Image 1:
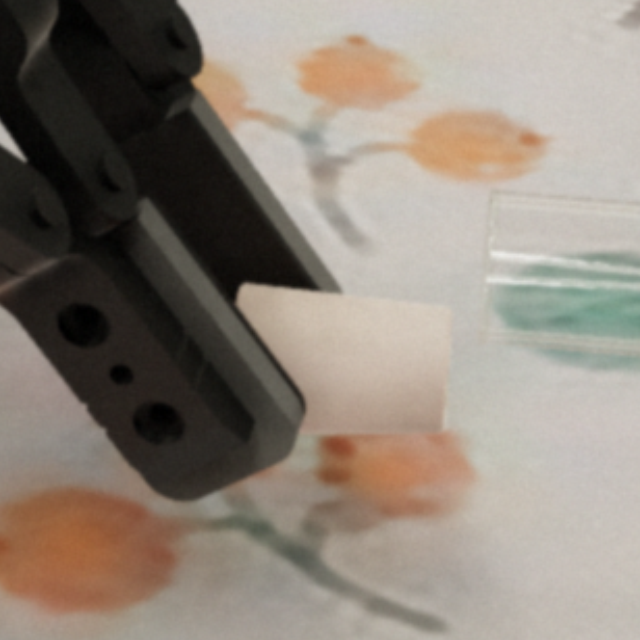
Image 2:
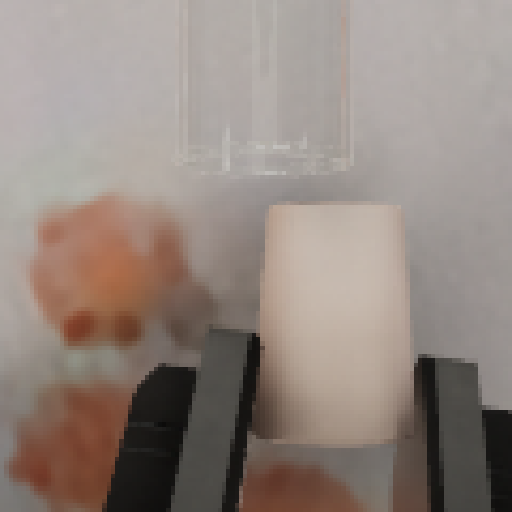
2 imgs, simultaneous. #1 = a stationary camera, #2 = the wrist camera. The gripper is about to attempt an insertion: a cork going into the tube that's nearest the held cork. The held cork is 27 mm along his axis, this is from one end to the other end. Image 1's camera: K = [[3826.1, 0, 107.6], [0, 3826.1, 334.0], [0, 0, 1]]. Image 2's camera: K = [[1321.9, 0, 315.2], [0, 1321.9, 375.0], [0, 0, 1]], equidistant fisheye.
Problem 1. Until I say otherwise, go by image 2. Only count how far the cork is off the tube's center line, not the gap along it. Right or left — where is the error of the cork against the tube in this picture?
Right
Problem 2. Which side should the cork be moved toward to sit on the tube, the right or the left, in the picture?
left
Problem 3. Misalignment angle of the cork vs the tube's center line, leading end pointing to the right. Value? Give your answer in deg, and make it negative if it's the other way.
0
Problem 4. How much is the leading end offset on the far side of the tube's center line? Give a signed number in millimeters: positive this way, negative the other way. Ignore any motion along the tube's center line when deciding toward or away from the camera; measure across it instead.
10.9
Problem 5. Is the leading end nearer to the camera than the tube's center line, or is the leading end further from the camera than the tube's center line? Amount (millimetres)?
10.9 mm further
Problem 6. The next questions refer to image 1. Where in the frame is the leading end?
[448, 370]
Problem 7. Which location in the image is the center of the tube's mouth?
[483, 266]
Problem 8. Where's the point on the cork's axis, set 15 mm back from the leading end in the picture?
[330, 363]
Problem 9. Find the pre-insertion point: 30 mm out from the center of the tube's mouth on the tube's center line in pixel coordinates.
[248, 247]
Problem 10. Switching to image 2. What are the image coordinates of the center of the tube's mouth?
[263, 165]
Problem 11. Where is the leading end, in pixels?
[335, 205]
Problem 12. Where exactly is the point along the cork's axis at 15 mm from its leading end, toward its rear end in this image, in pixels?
[334, 334]
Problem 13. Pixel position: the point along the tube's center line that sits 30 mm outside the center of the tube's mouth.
[262, 442]
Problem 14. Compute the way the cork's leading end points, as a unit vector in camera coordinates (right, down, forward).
[0.01, -1.00, -0.07]
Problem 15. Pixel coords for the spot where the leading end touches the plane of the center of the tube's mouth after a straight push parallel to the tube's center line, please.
[335, 177]
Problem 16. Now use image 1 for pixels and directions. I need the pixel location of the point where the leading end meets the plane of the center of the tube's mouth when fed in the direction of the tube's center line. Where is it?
[474, 372]
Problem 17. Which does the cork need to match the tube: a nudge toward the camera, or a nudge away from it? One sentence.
It needs a nudge away from the camera.
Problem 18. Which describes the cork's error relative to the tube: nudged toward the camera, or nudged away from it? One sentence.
It's nudged toward the camera.
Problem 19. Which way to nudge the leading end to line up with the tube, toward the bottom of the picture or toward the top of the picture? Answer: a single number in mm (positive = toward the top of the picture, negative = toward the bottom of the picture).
13.5
